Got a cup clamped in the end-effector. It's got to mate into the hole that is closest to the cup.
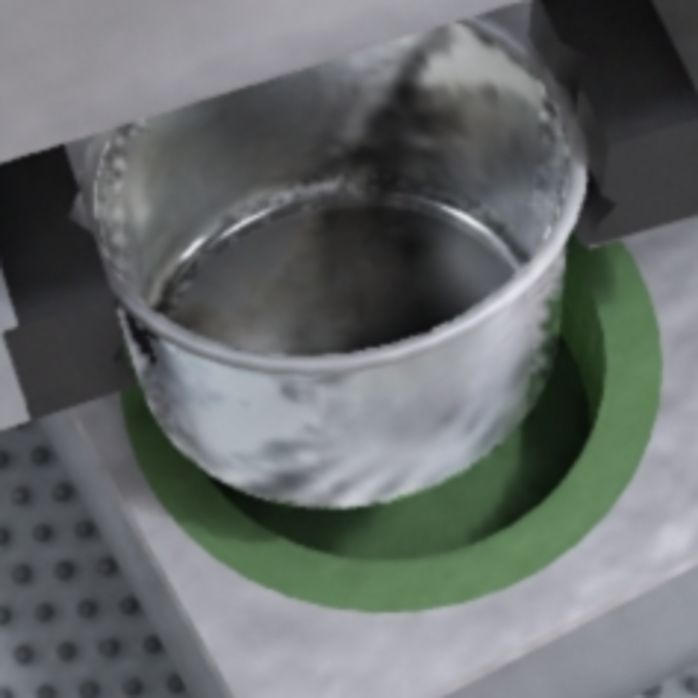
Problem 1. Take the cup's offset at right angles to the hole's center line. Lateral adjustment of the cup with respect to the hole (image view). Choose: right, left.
Right
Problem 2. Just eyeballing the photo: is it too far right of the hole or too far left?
It's too far left.
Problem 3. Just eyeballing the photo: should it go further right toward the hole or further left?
It should go further right.
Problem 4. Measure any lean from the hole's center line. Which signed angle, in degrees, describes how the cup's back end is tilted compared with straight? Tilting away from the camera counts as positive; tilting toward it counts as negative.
+11°
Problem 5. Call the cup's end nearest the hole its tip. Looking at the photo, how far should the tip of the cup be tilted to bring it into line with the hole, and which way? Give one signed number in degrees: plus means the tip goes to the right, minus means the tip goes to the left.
-3°
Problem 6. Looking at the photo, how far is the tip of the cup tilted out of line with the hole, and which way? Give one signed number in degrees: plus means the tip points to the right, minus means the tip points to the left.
3°
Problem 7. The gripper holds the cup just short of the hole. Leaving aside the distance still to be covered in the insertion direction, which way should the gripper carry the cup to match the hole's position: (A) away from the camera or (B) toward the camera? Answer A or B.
A
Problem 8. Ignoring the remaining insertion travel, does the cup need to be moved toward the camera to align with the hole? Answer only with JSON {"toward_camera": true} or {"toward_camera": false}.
{"toward_camera": false}
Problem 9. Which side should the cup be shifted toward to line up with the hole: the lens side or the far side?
the far side
